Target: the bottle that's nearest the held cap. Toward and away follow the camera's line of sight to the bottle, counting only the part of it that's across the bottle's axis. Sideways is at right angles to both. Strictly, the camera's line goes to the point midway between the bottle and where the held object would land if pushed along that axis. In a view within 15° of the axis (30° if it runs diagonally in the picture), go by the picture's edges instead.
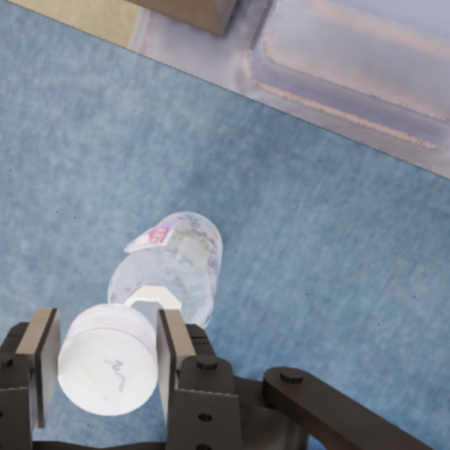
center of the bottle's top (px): [146, 325]
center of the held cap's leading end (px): [112, 343]
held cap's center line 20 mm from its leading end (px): [106, 372]
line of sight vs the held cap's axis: 28°
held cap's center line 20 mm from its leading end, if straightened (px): [97, 368]
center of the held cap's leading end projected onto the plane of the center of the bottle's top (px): [134, 307]

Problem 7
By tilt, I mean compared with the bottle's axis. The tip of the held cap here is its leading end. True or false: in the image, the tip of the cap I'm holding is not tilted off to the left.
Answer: False

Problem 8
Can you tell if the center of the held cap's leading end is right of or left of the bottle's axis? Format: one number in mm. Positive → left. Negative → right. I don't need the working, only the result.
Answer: 8.3

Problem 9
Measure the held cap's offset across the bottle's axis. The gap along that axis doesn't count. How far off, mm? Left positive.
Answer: 8.3 mm

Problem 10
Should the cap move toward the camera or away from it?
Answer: away
